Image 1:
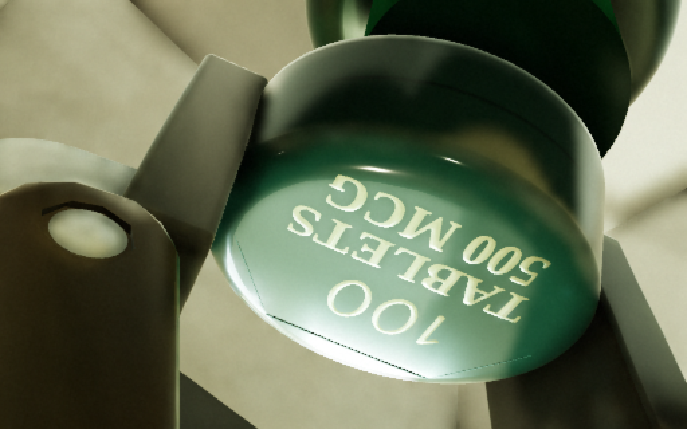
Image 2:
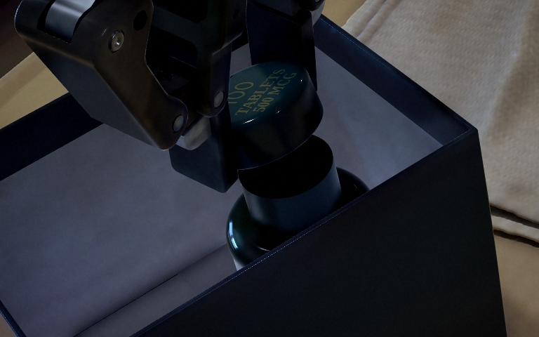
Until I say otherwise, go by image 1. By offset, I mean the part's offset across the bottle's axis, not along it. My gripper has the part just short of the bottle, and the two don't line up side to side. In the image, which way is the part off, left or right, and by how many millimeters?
Left, 7.1 mm

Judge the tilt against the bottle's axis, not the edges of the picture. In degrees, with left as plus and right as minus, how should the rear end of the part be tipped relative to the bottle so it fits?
-7.7°

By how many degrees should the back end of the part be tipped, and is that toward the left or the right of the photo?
7.7°, toward the right.

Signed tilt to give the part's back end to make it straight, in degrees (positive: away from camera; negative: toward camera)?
-12.7°

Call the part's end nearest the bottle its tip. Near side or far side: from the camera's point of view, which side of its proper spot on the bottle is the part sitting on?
Far side

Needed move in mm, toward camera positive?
5.5 mm

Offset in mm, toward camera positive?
-5.5 mm
